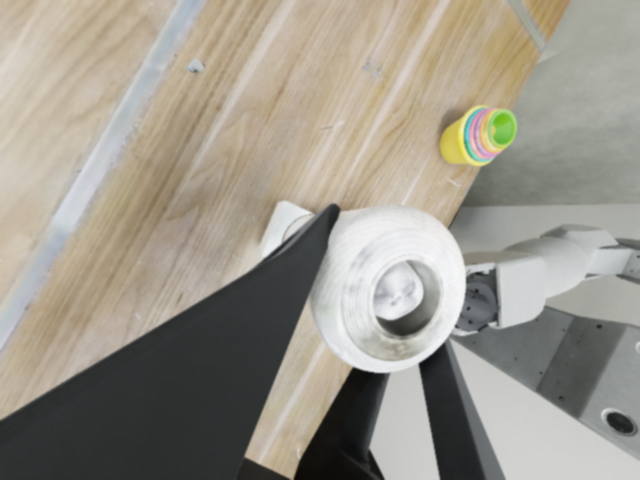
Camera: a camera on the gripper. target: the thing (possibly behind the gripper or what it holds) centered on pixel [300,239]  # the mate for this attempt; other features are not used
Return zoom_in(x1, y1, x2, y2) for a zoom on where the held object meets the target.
zoom_in(150, 90, 500, 440)
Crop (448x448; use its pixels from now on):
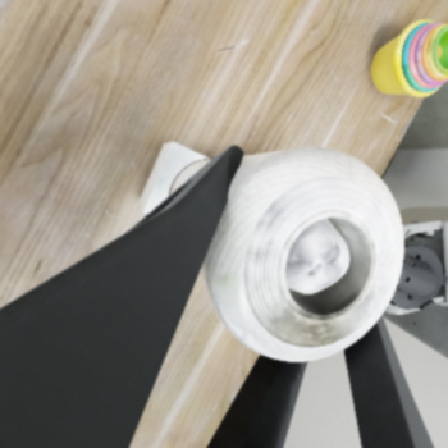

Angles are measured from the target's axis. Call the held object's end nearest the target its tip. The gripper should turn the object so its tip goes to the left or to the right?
So the tip goes to the left.

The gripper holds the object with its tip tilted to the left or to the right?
The tip is tilted to the right.

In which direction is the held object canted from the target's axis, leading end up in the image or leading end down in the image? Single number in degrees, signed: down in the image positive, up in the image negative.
2

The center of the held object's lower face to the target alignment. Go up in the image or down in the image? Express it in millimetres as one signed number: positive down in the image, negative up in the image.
6.4

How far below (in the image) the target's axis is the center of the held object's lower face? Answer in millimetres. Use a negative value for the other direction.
-6.4

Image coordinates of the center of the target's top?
(192, 191)

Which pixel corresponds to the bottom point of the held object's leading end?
(211, 242)

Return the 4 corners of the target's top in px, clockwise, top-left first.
(172, 140), (238, 171), (210, 237), (142, 212)

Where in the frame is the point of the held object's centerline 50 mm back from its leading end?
(240, 217)

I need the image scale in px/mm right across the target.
1.1

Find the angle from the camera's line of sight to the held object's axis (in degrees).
15°

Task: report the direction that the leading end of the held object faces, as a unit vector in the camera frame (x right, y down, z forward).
[-0.26, -0.10, 0.96]

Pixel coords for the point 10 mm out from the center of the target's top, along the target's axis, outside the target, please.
(195, 192)

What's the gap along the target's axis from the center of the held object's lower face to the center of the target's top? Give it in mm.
Can't tell exactly when looking along the axis: probably 80 to 105 mm. A look from the side would settle it.

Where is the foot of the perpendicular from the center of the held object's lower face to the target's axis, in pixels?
(226, 211)

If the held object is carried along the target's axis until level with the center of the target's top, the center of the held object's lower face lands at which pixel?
(182, 184)

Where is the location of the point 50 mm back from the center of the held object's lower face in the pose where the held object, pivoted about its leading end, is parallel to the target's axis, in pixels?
(246, 221)
